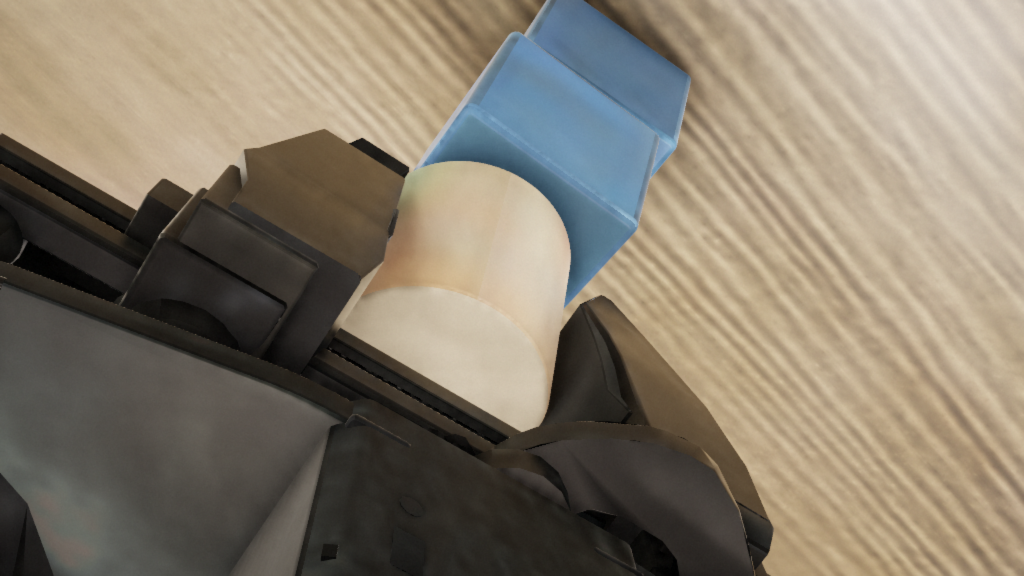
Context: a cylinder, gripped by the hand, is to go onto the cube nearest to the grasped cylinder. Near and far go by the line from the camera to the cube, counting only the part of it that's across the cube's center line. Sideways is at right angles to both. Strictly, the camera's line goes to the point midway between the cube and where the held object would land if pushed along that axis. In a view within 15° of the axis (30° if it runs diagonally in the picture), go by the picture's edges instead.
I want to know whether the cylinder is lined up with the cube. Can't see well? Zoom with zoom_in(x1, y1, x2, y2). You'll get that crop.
zoom_in(280, 30, 770, 520)
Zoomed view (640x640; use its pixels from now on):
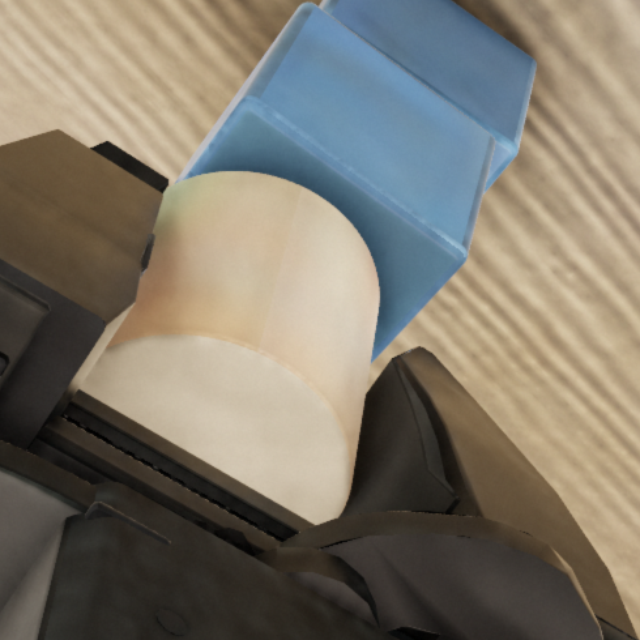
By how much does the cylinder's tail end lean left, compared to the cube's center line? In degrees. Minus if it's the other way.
-5.4
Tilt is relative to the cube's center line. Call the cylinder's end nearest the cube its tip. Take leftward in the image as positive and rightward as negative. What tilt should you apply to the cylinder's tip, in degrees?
-5.4°
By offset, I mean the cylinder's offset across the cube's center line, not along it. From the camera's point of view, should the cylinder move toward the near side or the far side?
Toward the near side.
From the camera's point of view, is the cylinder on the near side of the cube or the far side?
The far side.
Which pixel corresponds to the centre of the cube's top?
[286, 267]
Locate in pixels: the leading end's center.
[247, 286]
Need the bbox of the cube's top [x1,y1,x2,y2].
[112, 92, 473, 420]
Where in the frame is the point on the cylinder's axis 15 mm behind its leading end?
[223, 367]
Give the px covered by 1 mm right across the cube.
9.2
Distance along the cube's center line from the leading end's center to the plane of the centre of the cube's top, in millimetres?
3.0 mm
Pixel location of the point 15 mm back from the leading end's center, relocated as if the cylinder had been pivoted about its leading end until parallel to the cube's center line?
[210, 363]
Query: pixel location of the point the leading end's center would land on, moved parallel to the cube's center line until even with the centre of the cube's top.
[254, 272]
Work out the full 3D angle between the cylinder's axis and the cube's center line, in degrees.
5.4
